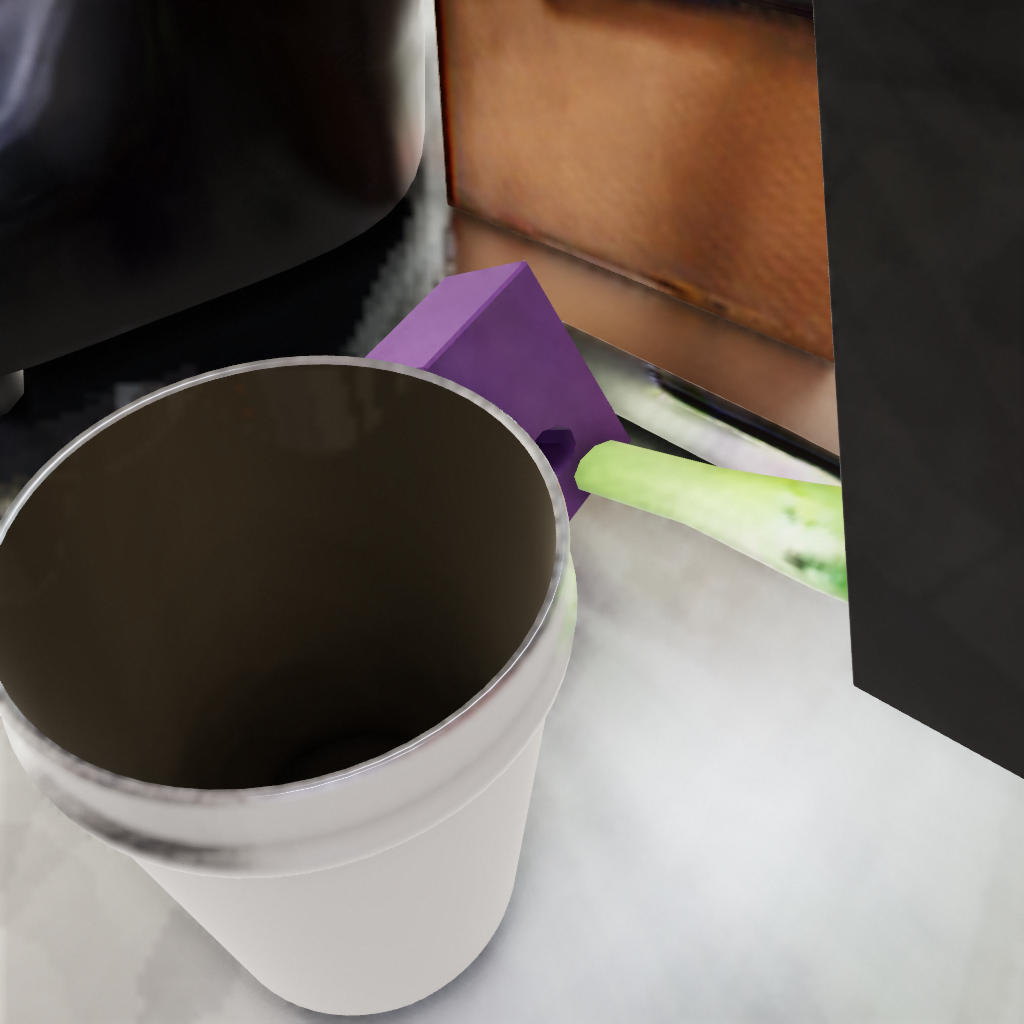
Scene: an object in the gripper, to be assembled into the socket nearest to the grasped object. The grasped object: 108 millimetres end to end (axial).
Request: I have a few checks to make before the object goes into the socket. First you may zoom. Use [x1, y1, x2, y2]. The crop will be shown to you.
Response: [490, 280, 830, 620]
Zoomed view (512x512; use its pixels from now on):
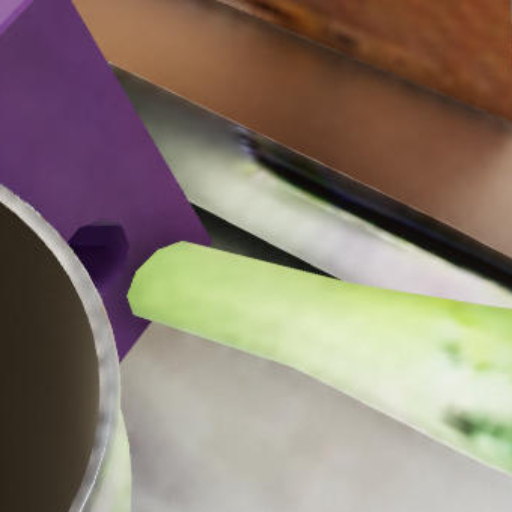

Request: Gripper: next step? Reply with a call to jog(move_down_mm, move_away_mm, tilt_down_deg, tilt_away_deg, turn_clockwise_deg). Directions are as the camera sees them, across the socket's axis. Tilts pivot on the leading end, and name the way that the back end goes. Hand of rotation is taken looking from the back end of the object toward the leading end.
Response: jog(-1.7, -6.6, -9, 7, 0)

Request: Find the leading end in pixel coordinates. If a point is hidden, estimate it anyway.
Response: (156, 277)

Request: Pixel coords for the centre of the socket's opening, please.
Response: (92, 261)

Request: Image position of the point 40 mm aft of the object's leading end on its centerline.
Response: (425, 355)

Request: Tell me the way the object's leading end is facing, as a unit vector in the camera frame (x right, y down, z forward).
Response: [-0.55, -0.22, 0.80]

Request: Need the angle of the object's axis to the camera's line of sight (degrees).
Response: 40.1 deg

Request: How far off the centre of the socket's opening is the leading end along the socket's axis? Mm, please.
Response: 3.8 mm

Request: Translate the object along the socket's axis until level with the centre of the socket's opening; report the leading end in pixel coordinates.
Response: (133, 276)
